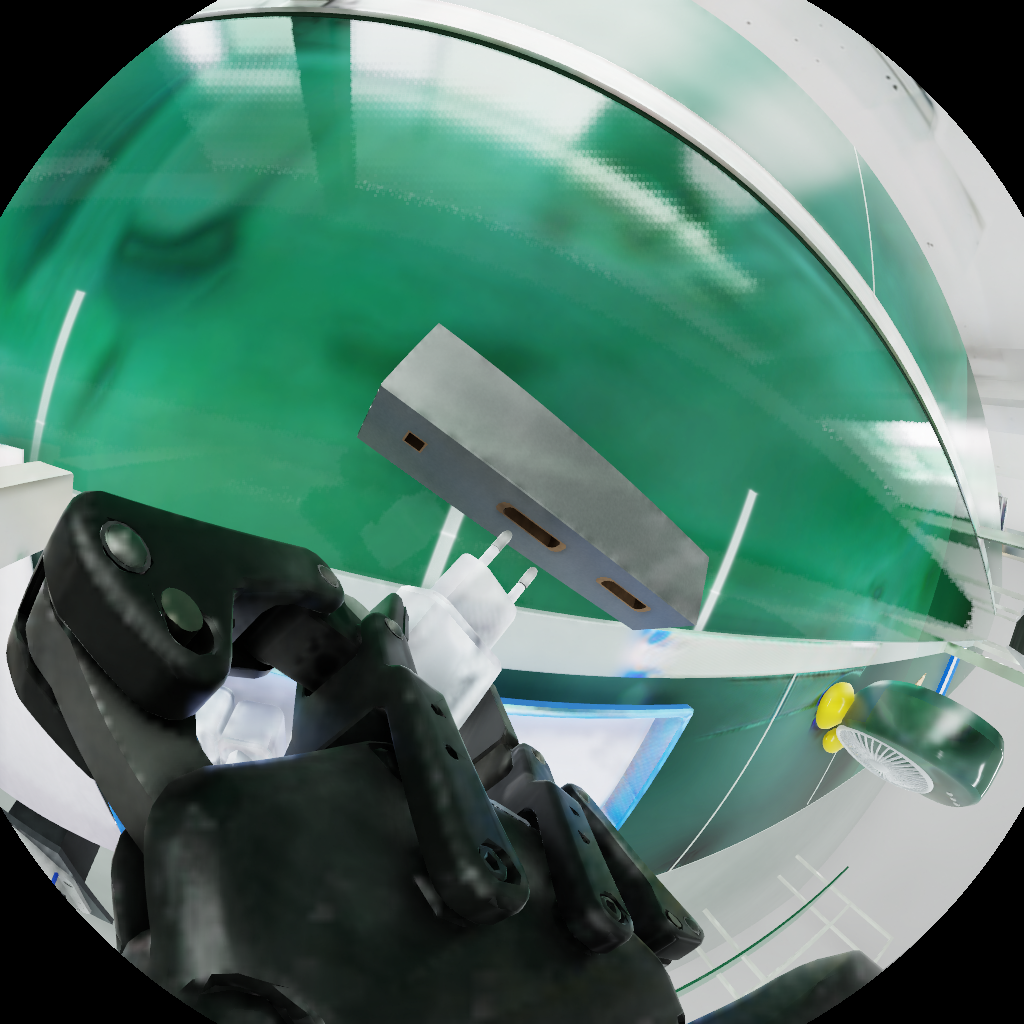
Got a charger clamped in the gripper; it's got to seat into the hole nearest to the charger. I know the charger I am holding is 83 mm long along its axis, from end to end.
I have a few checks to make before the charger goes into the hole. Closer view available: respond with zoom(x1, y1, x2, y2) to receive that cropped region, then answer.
zoom(320, 460, 630, 770)
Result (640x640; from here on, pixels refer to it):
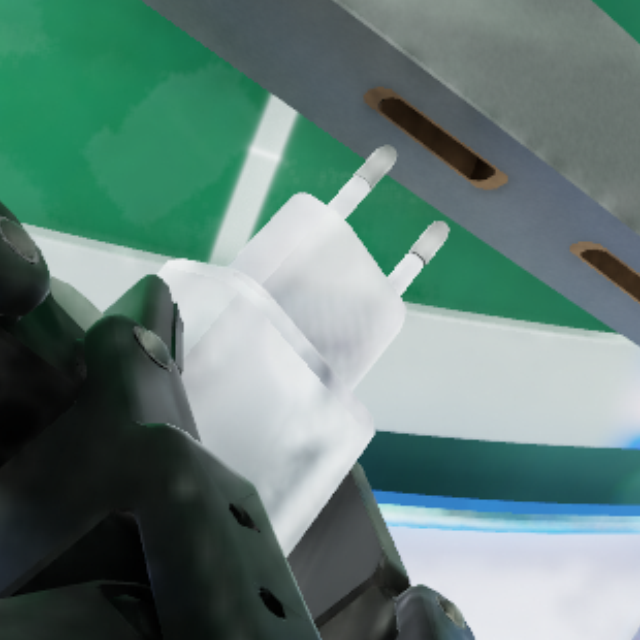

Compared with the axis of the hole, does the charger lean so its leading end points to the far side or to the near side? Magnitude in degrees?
far side, 5 degrees

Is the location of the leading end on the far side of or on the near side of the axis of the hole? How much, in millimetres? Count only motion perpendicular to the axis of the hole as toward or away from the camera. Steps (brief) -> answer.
Leading end at [418, 187], hole at [437, 140]
Gap along the axis ≈ 10.3 mm
Pushed straight in, it lands at [439, 141]
Its miss has a component of 0.7 px to the far side
Scale that way ≈ 2.54 px/mm
Offset = 0.7 / 2.54 = 0.3 mm
Answer: far side, 0.3 mm

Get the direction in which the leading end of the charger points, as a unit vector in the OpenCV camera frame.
[0.57, -0.62, 0.53]
